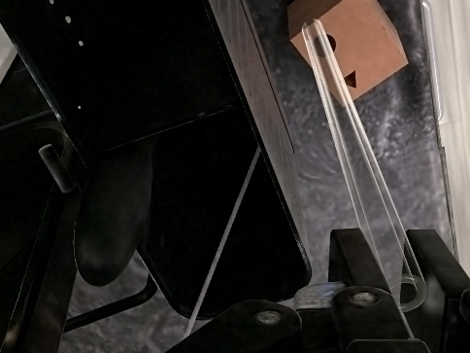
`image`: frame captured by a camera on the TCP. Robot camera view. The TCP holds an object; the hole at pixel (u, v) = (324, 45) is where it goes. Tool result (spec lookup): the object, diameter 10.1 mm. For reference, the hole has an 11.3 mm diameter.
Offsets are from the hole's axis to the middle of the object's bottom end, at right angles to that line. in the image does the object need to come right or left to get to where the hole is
right
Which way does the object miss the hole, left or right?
left
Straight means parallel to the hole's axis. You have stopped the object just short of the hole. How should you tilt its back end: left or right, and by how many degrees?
Left, 3.3°
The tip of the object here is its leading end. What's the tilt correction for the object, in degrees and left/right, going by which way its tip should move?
3.3° right
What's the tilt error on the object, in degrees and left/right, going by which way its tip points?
3.3° left
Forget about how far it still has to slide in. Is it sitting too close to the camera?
Yes
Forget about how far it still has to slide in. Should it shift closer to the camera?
No
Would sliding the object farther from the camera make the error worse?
No
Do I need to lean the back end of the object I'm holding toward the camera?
No.
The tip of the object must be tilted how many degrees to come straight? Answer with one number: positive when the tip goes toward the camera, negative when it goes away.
+6.9°
